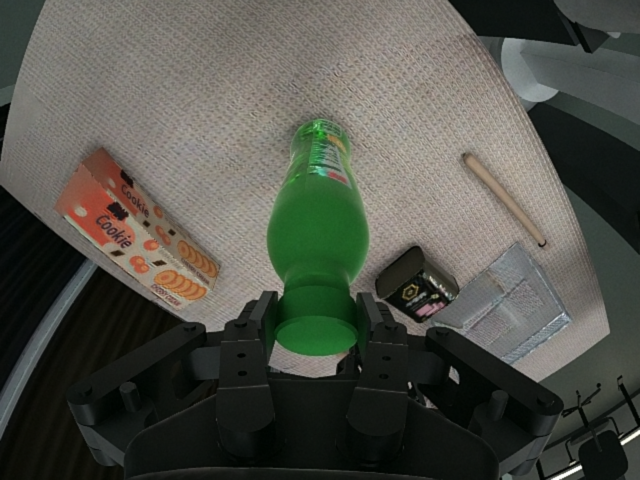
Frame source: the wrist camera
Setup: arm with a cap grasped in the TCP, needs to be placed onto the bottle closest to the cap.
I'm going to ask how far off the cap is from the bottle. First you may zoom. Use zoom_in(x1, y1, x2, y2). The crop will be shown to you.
zoom_in(230, 210, 370, 350)
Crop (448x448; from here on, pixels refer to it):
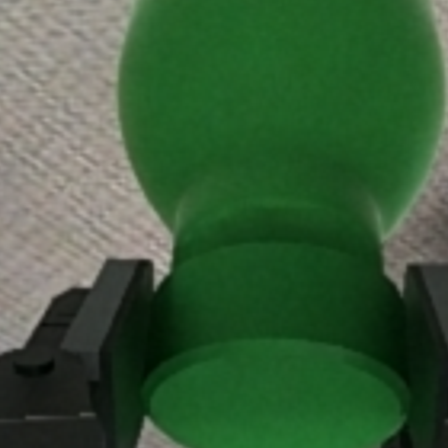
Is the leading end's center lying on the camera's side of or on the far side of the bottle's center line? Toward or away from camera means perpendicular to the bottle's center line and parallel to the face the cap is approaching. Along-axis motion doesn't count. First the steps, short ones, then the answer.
Leading end at (278, 318), bottle at (276, 285)
Gap along the axis ≈ 4.0 mm
Pushed straight on, it lands at (278, 299)
Its miss has a component of 14.1 px away from the camera
Scale that way ≈ 4.36 px/mm
Offset = 14.1 / 4.36 = 3.2 mm
So: far side
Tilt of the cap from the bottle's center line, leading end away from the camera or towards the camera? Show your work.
If it were straight, the cap would be seen about 47° from end-on
It's seen about 57° from end-on
Its back end leans 57 - 47 = 10° away from the camera, so its leading end points towards the camera
So: towards
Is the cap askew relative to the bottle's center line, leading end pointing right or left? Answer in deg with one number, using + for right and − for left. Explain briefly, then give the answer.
Leading end at (278, 318)
10 mm back along its center line: (276, 373)
If it were straight, that would be at (277, 366)
The difference has a component of 0.0 px left
At about 6.66 px/mm, that's 0.0 / 6.66 = 0.0 mm
Its back end leans asin(0.0 / 10) = 0° that way
So: 0
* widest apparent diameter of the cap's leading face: 254 px
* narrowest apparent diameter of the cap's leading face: 138 px
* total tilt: 10 degrees
